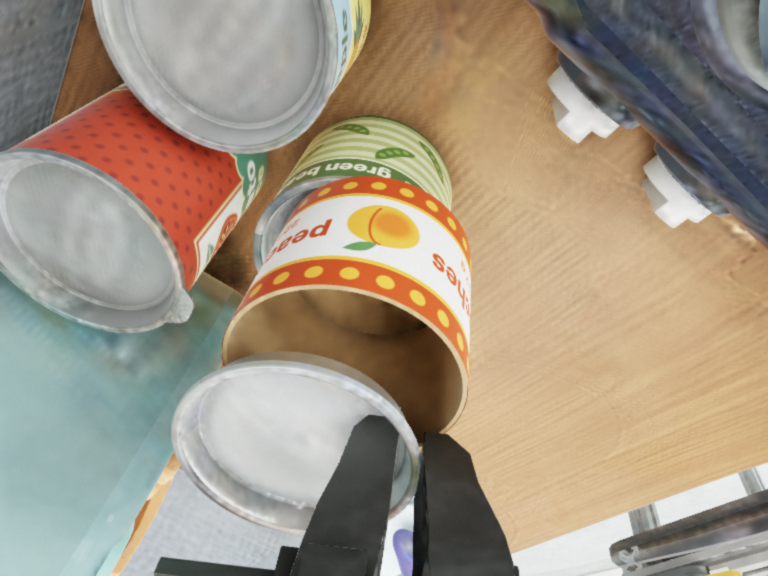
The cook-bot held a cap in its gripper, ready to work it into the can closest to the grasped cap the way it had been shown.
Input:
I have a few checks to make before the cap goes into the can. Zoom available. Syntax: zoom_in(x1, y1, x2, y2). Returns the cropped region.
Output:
zoom_in(40, 136, 480, 576)
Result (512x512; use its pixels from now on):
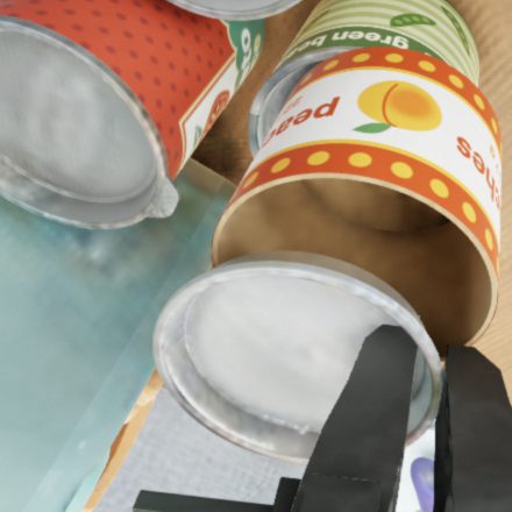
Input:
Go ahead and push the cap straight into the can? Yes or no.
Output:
No. Swing the cap's rear end 7 degrees further from the camera, pivoting on its leading end. Shift the cap 6.1 mm to the right and 19.5 mm nearer to the camera. Then push it straight in.
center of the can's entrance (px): (352, 285)
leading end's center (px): (306, 348)
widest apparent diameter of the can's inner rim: 280 px
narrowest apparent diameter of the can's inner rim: 180 px
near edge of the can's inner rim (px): (385, 185)
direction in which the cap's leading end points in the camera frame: [0.10, -0.53, 0.84]
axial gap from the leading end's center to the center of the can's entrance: 6.4 mm
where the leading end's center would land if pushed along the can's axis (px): (313, 326)
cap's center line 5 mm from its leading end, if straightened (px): (300, 366)
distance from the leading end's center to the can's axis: 20.4 mm
